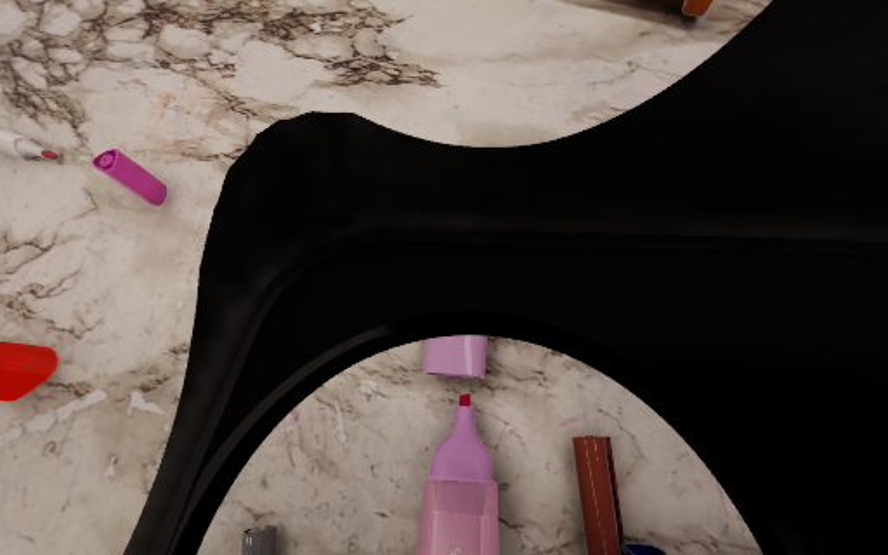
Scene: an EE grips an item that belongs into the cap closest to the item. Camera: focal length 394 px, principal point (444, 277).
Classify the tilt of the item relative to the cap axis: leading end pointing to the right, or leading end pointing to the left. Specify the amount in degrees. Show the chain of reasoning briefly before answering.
Leading end at (465, 393)
30 mm back along its center line: (461, 479)
If it were straight, that would be at (459, 478)
The difference has a component of 0.9 px to the right
At about 2.82 px/mm, that's 0.9 / 2.82 = 0.3 mm
Its tail end leans asin(0.3 / 30) = 1° that way, so its leading end points to the left
So: left, 1°
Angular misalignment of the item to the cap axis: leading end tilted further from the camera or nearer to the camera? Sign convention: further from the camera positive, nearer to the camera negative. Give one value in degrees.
+17
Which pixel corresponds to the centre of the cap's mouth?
(453, 375)
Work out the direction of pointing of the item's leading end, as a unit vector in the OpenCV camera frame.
[0.08, -0.83, 0.55]
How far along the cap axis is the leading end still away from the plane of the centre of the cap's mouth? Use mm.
6.3 mm
